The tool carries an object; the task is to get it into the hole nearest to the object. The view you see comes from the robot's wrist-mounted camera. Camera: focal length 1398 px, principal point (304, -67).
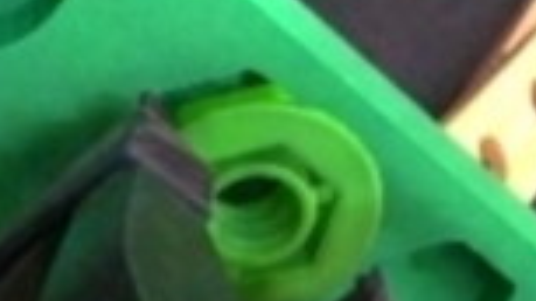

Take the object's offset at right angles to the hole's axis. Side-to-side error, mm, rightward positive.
3.3 mm
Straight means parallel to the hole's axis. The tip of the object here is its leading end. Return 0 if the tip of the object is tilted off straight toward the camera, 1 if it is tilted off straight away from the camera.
1
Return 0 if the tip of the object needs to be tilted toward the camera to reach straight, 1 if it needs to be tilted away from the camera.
0
